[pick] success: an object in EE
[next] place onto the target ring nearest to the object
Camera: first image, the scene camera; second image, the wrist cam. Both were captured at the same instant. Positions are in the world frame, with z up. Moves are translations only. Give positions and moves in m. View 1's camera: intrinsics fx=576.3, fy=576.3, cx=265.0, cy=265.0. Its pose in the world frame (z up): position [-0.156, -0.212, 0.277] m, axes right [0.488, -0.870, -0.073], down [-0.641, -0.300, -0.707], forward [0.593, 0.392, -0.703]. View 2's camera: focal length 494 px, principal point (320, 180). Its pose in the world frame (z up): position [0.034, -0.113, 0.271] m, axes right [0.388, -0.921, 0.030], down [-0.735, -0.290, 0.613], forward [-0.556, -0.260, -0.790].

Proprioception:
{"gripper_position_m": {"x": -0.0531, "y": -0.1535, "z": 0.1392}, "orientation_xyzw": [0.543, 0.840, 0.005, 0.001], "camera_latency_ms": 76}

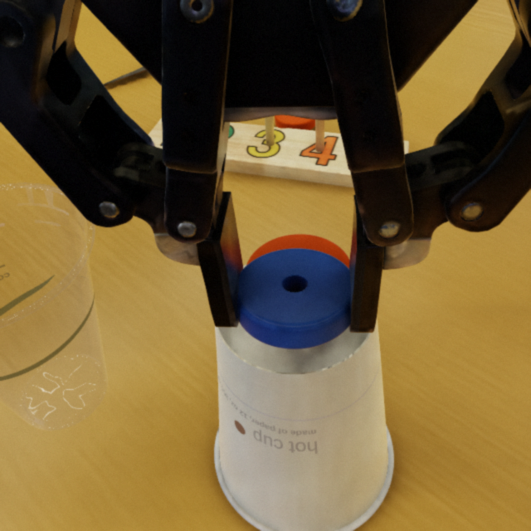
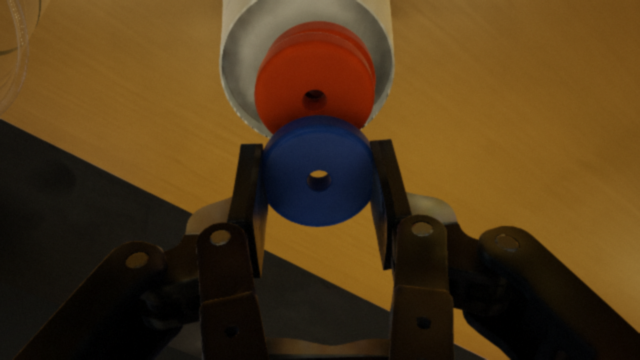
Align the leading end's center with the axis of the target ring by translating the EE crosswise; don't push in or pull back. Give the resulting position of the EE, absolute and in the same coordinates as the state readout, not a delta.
{"x": -0.0337, "y": -0.1443, "z": 0.1392}
